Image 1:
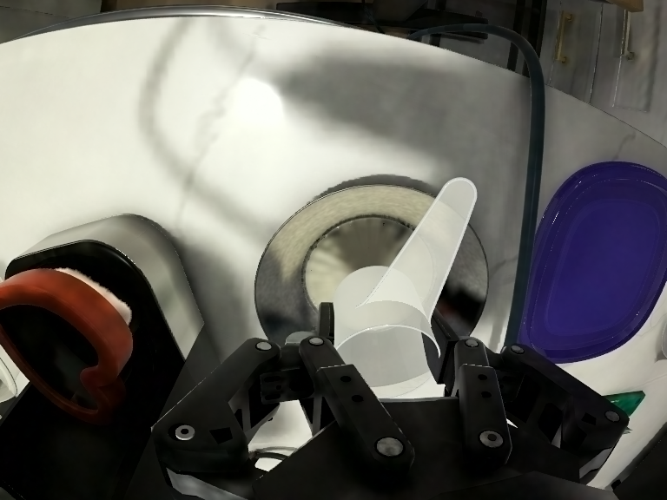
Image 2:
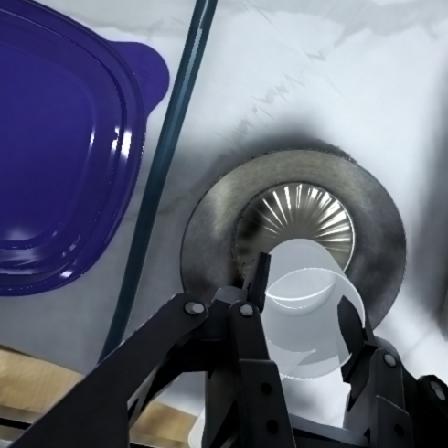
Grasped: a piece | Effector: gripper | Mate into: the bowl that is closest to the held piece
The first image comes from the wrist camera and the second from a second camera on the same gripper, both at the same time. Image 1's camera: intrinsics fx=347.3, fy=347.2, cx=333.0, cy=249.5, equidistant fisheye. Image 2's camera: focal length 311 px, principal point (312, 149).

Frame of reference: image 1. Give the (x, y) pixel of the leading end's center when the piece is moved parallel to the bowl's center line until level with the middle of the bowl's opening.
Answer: (373, 294)

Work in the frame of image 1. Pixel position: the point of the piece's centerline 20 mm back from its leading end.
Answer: (378, 323)

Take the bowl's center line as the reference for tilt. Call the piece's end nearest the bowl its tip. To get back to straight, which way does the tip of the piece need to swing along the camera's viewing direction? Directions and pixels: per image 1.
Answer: Away from the camera

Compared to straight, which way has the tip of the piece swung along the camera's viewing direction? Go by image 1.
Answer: Toward the camera

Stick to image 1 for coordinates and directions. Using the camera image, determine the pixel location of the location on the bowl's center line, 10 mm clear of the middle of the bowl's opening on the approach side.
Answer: (377, 314)

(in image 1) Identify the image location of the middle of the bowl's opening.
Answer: (375, 303)

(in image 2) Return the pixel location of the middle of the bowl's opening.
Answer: (298, 261)

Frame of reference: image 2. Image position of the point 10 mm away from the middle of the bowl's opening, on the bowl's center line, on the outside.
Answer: (299, 269)

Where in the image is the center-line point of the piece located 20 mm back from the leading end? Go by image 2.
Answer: (302, 292)

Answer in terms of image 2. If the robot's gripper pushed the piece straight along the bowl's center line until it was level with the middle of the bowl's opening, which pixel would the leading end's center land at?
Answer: (297, 271)

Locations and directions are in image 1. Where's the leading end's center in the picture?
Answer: (374, 298)

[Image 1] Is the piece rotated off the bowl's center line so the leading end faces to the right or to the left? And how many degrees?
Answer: 1 degree right

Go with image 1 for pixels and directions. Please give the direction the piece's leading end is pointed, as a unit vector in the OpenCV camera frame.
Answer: [-0.01, -0.49, 0.87]

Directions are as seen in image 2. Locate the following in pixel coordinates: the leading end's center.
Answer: (297, 275)

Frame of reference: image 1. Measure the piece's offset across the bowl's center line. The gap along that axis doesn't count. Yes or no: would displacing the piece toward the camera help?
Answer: No

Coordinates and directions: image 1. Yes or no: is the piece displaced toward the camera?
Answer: Yes
